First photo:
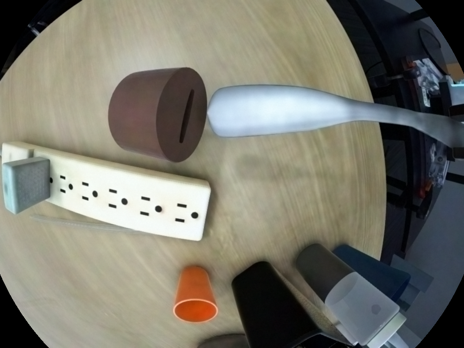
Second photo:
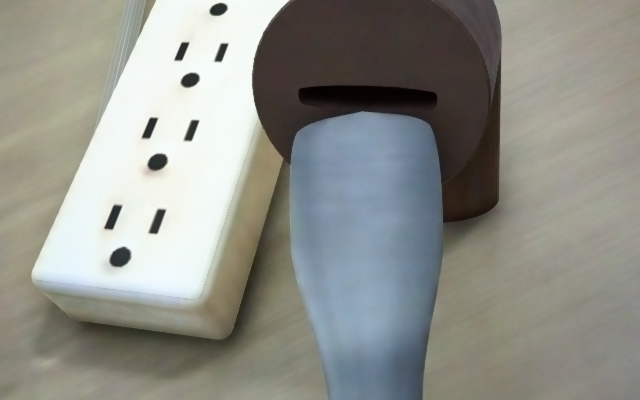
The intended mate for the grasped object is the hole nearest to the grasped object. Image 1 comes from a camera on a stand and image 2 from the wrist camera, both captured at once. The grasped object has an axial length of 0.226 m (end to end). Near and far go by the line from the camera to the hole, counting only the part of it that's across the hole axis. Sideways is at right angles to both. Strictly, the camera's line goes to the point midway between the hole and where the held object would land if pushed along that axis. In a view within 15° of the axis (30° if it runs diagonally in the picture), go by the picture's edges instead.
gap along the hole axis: 11.0 mm
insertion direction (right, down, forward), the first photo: [-0.95, -0.22, 0.21]
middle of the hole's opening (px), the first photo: (187, 115)
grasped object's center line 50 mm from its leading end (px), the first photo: (326, 111)

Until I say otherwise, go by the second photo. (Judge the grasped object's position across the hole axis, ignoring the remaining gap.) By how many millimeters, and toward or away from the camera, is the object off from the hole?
2.6 mm toward the camera.

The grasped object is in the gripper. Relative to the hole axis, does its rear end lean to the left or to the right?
right
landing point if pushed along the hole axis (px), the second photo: (376, 90)
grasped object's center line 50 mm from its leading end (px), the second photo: (366, 316)
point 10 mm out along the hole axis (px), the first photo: (206, 117)
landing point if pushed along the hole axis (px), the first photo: (185, 110)
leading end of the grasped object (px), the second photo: (363, 115)
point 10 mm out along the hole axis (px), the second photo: (354, 123)
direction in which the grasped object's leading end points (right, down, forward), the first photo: [-0.98, -0.01, 0.20]
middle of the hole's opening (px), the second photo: (366, 99)
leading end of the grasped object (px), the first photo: (207, 112)
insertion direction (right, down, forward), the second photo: [0.26, -0.52, 0.81]

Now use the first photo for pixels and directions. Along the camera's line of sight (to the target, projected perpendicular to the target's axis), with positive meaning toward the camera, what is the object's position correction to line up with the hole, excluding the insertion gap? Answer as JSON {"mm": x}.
{"mm": -1.6}

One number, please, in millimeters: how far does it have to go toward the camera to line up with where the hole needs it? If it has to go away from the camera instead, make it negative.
-1.6 mm
